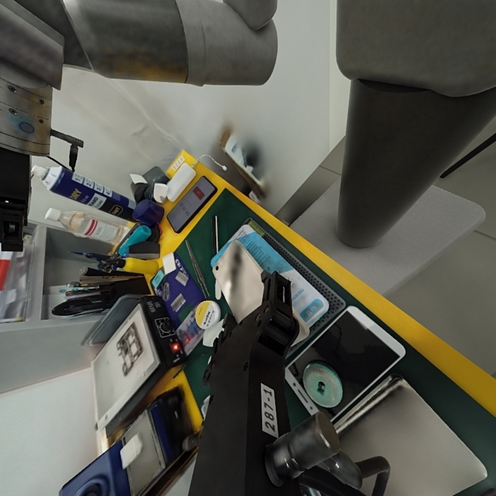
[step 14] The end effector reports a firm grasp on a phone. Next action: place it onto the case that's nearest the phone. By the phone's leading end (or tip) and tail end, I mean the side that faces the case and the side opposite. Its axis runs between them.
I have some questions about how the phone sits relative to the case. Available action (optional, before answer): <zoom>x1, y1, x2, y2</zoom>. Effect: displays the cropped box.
<zoom>170, 210, 440, 480</zoom>
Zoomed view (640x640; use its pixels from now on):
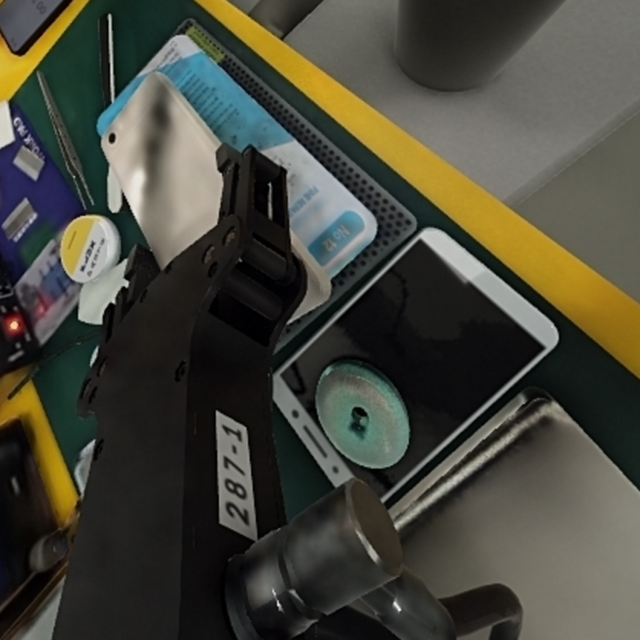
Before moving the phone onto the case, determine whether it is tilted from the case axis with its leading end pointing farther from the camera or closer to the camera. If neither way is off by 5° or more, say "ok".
closer
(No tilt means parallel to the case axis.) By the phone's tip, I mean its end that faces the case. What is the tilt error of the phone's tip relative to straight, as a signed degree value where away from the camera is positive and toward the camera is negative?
-14°
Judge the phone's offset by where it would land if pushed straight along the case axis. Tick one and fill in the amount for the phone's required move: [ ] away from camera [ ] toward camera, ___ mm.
Away from camera, 10.7 mm
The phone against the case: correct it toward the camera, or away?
away
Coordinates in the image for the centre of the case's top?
(207, 165)
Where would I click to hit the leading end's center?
(190, 194)
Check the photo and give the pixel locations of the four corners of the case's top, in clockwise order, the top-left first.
(179, 28), (388, 229), (246, 356), (91, 124)
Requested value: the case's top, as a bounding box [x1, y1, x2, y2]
[91, 28, 388, 356]
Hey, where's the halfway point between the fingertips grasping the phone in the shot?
(188, 211)
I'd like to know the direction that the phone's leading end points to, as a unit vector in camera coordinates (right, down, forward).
[0.64, 0.25, 0.72]
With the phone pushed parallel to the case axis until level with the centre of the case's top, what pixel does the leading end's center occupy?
(219, 196)
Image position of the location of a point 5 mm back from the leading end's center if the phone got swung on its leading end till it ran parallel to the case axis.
(186, 194)
